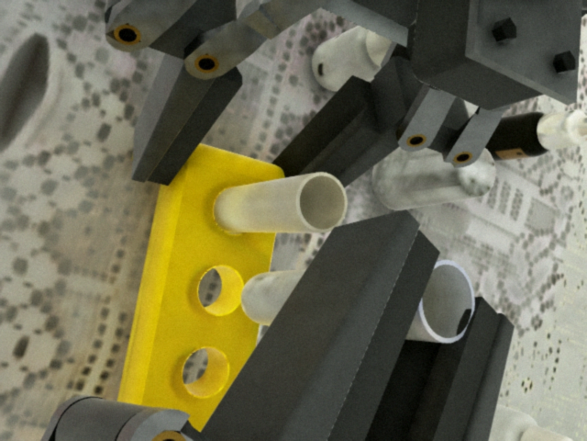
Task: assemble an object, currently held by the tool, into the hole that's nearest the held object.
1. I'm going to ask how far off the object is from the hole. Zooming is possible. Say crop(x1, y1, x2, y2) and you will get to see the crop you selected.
crop(170, 220, 290, 340)
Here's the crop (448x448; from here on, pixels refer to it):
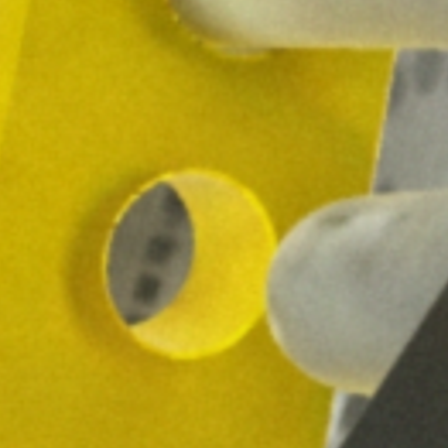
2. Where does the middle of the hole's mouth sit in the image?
(192, 263)
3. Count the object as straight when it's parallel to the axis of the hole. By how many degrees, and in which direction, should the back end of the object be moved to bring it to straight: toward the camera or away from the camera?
3°, toward the camera
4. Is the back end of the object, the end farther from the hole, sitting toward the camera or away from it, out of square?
Away from it
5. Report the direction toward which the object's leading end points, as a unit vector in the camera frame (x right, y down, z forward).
[-0.56, 0.10, 0.82]
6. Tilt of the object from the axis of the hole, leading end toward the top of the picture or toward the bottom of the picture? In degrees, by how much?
6° down
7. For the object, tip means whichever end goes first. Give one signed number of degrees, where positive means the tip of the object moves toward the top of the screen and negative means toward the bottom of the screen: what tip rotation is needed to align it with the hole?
6
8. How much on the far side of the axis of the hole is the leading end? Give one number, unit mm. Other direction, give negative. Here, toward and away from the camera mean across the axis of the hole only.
3.4
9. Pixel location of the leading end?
(326, 293)
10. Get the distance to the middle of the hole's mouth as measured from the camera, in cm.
20.4 cm
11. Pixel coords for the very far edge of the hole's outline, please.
(270, 281)
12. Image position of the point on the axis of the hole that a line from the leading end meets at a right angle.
(291, 286)
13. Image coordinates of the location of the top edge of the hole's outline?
(213, 176)
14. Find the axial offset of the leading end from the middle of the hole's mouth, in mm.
20.2
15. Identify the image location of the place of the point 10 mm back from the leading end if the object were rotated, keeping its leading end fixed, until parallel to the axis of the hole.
(384, 307)
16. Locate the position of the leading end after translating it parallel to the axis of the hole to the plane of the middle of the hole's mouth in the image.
(225, 270)
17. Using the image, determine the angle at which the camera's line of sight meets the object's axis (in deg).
31
